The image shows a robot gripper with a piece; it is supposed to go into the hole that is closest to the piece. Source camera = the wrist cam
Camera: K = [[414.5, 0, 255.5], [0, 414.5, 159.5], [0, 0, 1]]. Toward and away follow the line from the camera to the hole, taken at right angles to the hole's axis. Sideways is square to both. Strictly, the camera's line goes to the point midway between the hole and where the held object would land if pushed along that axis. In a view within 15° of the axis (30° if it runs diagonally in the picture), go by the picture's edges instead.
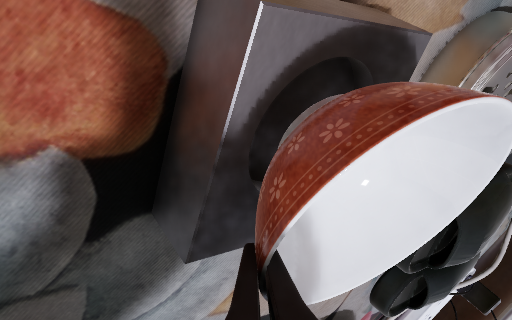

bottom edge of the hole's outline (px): (266, 195)
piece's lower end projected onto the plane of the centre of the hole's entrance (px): (312, 128)
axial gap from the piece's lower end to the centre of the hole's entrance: 6 mm
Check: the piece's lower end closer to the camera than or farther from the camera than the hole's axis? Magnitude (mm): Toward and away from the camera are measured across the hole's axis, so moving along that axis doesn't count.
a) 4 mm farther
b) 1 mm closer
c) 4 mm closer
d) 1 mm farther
c
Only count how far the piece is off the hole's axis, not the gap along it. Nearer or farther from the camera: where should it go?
farther
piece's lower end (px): (321, 136)
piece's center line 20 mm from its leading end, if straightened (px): (354, 161)
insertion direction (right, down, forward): [-0.57, -0.55, 0.61]
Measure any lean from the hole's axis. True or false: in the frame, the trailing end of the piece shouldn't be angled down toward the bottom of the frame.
True
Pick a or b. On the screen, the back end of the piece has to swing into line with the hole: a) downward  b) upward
b
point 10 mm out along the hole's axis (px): (330, 144)
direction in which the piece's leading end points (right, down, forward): [-0.45, -0.68, 0.58]
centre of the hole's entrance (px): (315, 133)
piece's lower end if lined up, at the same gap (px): (324, 140)
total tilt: 10°
